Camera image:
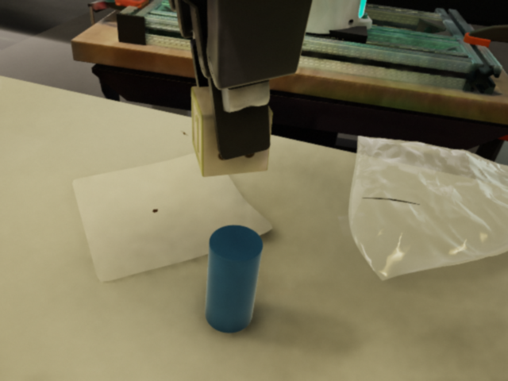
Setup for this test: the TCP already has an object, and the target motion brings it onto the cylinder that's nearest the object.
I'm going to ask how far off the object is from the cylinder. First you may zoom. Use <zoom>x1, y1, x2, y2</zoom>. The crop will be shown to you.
<zoom>110, 110, 310, 310</zoom>
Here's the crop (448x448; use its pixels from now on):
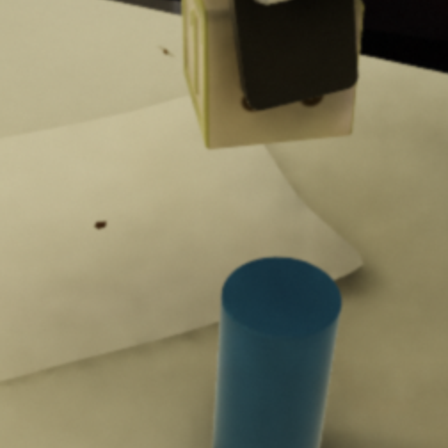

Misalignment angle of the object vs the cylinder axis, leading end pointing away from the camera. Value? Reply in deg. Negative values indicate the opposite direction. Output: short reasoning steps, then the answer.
If it were straight, the object would be seen about 58° from end-on
It's seen about 57° from end-on
Its upper end leans 58 - 57 = 1° towards the camera, so its leading end points away from the camera
Answer: 1

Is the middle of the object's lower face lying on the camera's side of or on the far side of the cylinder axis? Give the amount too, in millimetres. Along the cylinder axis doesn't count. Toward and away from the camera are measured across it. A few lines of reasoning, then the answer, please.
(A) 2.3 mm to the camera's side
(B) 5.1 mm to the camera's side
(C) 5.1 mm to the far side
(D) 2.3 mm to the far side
Leading end at (265, 105), cylinder at (282, 294)
Gap along the axis ≈ 51.0 mm
Pushed straight on, it lands at (250, 285)
Its miss has a component of 6.5 px away from the camera
Scale that way ≈ 2.83 px/mm
Offset = 6.5 / 2.83 = 2.3 mm
Answer: D

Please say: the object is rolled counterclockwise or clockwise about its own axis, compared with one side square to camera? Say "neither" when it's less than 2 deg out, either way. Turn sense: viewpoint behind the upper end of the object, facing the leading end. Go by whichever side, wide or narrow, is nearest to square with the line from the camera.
Counterclockwise
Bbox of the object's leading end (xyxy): [180, 64, 355, 152]
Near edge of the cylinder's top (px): (278, 338)
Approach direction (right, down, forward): [-0.10, 0.81, 0.58]
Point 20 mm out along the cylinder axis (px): (288, 229)
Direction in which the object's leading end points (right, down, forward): [-0.08, 0.80, 0.60]
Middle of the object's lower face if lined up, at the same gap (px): (300, 114)
